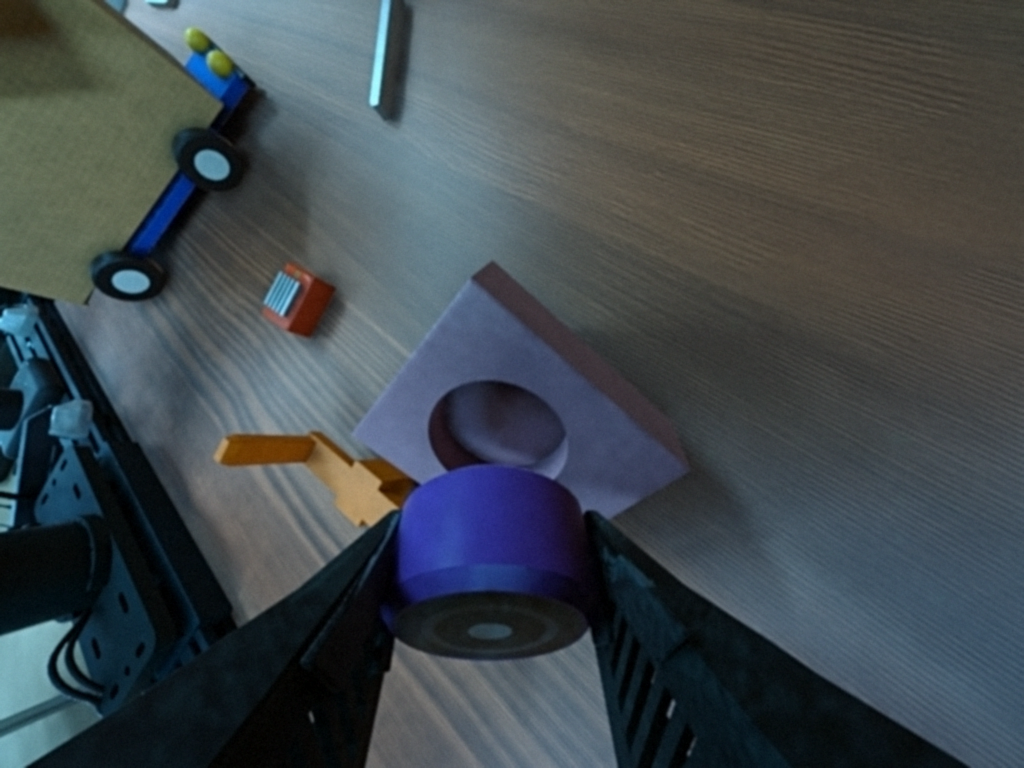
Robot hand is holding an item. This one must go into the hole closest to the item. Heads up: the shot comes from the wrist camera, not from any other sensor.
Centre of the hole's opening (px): (495, 443)
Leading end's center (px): (493, 512)
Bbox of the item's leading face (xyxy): [411, 460, 574, 552]
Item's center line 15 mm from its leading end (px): (491, 571)
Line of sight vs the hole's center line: 40 degrees
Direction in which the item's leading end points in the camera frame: [-0.02, -0.62, 0.78]
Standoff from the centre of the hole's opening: 28.8 mm
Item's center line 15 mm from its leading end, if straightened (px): (479, 564)
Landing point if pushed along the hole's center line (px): (511, 445)
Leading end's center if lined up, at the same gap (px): (473, 509)
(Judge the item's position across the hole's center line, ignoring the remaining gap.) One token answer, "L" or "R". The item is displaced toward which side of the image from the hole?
R
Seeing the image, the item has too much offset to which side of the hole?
The right
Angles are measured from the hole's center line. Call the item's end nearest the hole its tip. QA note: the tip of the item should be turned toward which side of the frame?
Right
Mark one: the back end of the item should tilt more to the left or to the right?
left
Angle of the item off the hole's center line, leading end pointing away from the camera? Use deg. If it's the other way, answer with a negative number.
-7
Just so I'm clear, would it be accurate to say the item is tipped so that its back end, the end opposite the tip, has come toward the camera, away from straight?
No
